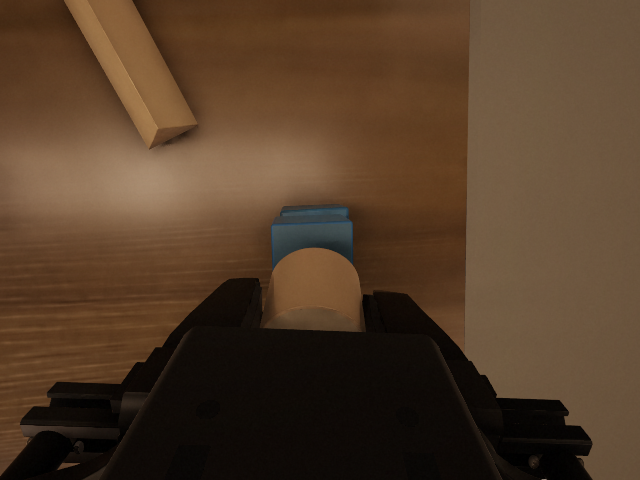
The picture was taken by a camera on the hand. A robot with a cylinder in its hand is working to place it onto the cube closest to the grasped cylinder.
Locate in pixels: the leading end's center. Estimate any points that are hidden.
(314, 285)

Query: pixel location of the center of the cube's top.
(313, 262)

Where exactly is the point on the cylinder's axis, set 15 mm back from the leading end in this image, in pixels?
(313, 315)

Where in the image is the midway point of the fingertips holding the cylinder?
(313, 312)

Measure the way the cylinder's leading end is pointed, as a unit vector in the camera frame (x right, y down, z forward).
[0.01, -0.48, 0.88]

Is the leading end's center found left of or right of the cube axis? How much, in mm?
0 mm

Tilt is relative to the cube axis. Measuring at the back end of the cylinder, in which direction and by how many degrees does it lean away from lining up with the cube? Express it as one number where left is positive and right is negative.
+5°

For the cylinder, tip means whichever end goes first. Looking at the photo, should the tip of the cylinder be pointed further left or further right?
It should be pointed further left.

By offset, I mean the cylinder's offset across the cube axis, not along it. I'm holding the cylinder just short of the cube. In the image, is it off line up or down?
down

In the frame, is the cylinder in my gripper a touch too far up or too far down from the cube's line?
down

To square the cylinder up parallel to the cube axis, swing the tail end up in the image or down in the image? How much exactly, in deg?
20° up

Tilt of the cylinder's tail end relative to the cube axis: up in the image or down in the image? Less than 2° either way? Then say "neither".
down
